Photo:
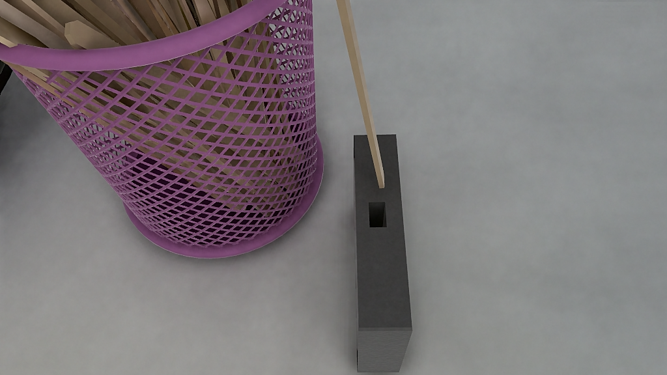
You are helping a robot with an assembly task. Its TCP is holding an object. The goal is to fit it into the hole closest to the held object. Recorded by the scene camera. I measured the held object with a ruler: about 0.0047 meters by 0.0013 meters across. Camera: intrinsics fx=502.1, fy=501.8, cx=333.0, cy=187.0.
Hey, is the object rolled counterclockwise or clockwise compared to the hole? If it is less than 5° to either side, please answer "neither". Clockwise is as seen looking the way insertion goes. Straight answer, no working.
neither
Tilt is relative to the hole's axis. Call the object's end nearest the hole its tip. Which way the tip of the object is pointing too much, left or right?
It points too much to the right.
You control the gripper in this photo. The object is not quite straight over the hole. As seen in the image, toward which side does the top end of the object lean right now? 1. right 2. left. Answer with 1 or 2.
2
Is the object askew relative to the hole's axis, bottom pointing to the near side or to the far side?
Far side
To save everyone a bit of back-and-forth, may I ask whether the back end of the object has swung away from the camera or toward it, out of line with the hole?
Toward
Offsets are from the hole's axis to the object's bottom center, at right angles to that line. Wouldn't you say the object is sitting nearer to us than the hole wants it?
No
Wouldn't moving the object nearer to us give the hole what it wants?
Yes
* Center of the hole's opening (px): [377, 214]
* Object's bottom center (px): [382, 182]
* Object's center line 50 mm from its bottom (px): [359, 79]
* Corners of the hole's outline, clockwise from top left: [368, 202], [385, 202], [386, 227], [369, 227]
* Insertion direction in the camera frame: [0.03, 0.54, 0.84]
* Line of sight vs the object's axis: 24°
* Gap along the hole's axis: 1.8 mm
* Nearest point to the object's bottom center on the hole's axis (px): [377, 211]
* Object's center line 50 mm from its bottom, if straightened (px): [394, 45]
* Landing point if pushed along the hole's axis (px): [381, 186]
